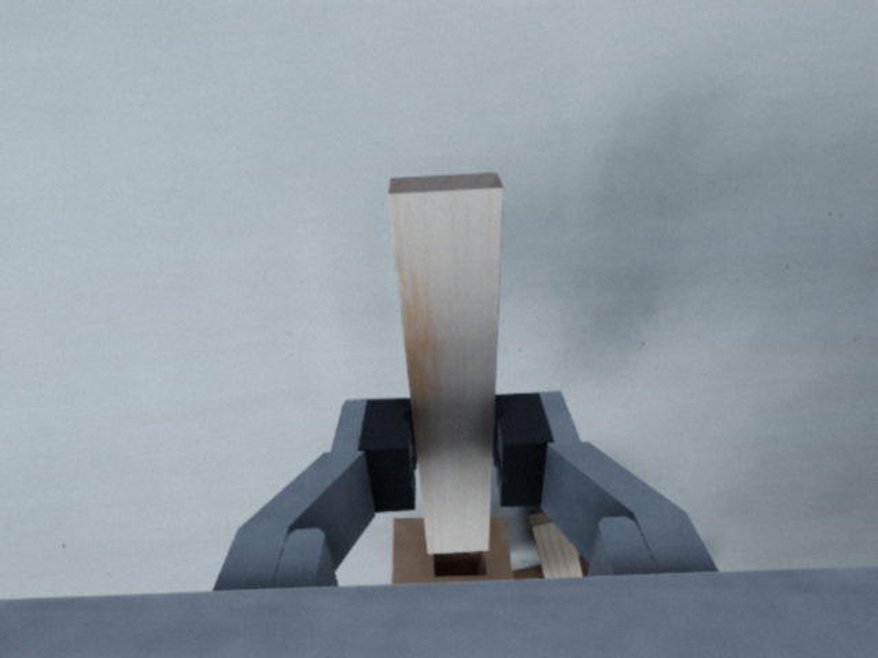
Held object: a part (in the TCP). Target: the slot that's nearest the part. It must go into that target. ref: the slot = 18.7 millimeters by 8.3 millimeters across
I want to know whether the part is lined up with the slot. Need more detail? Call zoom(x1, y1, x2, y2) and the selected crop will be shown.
zoom(350, 380, 610, 640)
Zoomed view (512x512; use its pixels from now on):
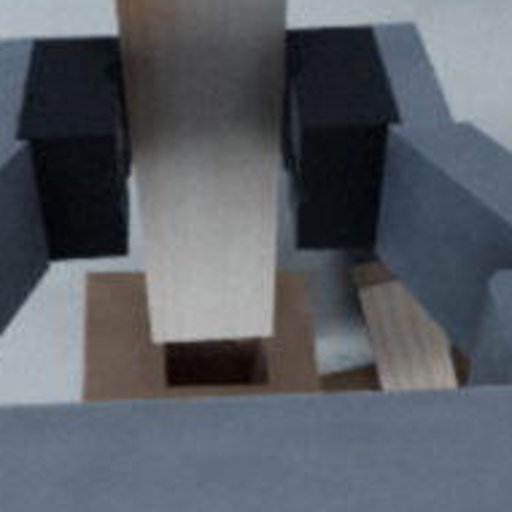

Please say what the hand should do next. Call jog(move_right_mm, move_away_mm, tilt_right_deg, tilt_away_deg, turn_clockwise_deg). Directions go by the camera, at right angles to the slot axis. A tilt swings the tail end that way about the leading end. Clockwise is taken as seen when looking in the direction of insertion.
jog(2.7, 6.8, 9, -6, 0)

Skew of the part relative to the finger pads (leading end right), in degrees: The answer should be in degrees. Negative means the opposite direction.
0

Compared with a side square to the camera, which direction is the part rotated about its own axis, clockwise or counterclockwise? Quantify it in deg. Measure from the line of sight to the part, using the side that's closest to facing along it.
2° counterclockwise

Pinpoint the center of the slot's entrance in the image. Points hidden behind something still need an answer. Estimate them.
x=216, y=361

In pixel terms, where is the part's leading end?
x=211, y=316

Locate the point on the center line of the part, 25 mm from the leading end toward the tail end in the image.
x=208, y=217

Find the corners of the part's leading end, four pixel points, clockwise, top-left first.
x=152, y=297, x=267, y=290, x=273, y=336, x=153, y=343

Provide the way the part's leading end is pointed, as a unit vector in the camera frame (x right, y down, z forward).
[0.04, 0.80, 0.60]

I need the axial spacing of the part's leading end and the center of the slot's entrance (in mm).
37

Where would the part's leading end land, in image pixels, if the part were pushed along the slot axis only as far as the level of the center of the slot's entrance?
x=191, y=394
